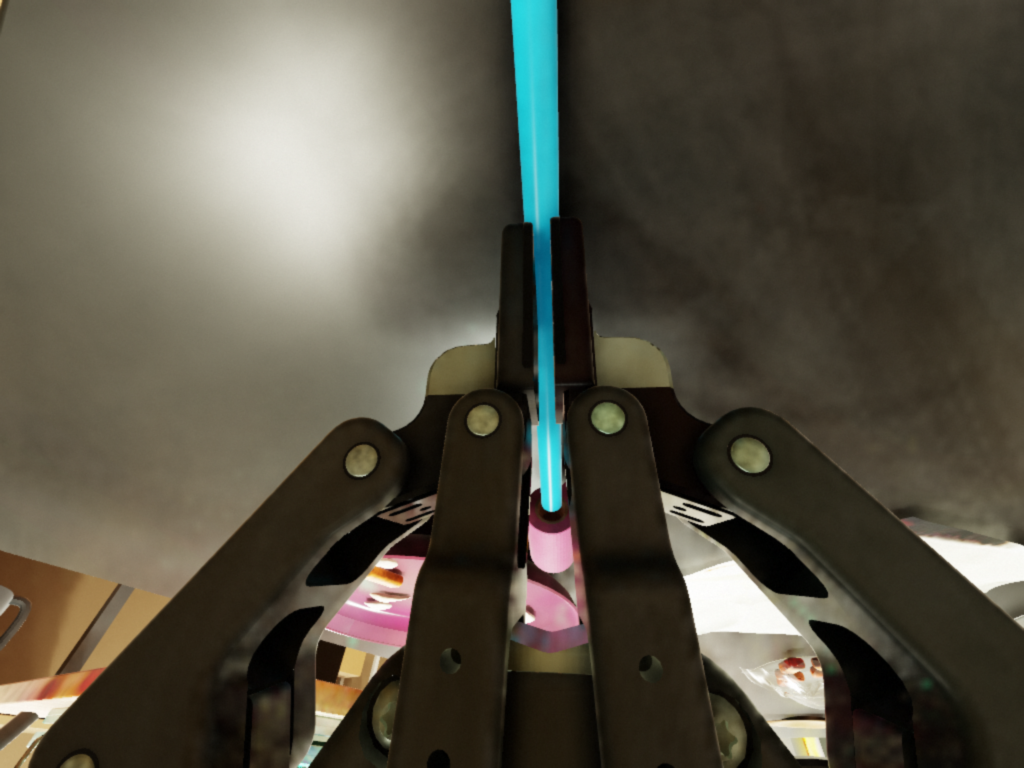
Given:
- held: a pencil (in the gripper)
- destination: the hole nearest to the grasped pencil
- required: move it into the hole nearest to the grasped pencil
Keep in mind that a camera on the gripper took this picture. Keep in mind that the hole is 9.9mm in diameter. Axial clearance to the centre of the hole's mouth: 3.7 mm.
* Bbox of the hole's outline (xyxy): [537, 495, 565, 521]
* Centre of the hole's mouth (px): (551, 508)
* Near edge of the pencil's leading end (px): (551, 512)
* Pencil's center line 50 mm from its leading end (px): (547, 395)
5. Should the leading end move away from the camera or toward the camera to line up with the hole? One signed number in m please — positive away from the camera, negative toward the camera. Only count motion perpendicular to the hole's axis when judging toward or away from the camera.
0.0002
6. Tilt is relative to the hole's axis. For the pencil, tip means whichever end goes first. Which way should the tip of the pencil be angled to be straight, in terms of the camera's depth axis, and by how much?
Away from the camera, 7°
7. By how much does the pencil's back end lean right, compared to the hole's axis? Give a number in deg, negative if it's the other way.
0
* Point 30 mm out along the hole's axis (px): (549, 460)
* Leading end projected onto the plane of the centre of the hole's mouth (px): (551, 508)
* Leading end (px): (551, 503)
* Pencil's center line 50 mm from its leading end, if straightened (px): (548, 410)
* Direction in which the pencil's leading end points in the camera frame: [0.08, 0.78, 0.62]
